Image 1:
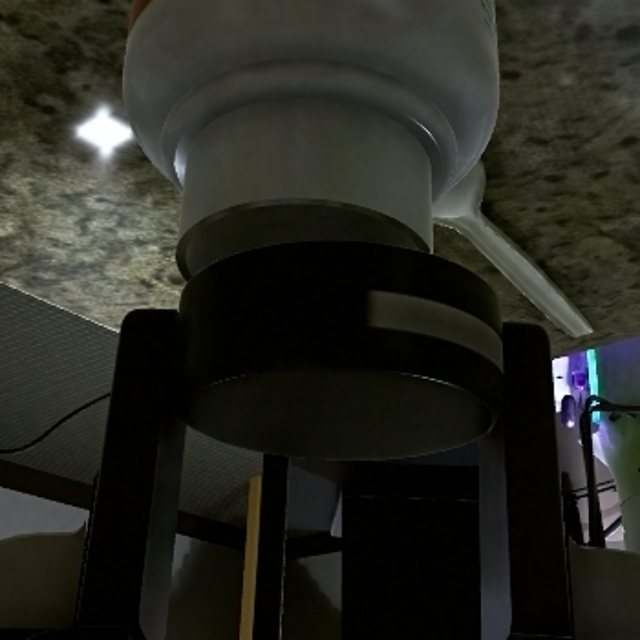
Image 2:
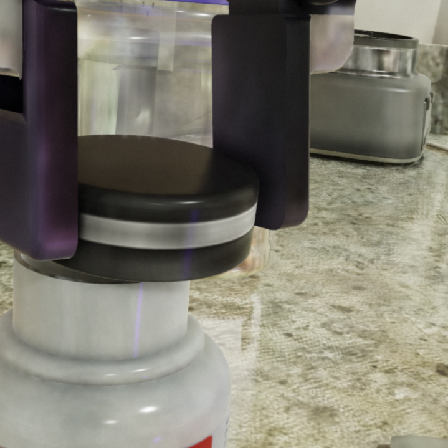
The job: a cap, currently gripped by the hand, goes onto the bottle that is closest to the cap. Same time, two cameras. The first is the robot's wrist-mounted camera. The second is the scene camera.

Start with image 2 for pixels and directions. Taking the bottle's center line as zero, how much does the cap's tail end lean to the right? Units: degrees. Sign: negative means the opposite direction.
1
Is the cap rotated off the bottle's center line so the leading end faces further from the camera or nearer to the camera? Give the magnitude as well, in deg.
Further, 3°
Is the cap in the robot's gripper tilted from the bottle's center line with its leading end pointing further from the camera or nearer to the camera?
Further
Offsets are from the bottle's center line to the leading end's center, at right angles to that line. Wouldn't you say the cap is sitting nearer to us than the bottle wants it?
Yes
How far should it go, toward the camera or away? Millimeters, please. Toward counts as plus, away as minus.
-1.7 mm
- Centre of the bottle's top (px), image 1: (305, 267)
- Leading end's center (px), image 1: (340, 310)
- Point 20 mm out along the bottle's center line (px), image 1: (297, 422)
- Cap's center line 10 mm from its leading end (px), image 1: (338, 386)
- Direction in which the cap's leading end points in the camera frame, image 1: [0.02, -0.90, 0.43]
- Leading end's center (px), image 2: (139, 238)
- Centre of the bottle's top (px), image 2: (104, 252)
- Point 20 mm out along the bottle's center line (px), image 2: (108, 144)
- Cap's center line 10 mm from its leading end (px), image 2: (144, 185)
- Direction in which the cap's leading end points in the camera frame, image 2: [-0.12, 0.93, 0.34]
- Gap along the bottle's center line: 3.5 mm
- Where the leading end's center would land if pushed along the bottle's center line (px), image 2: (139, 257)
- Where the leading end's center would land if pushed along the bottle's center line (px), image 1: (341, 285)
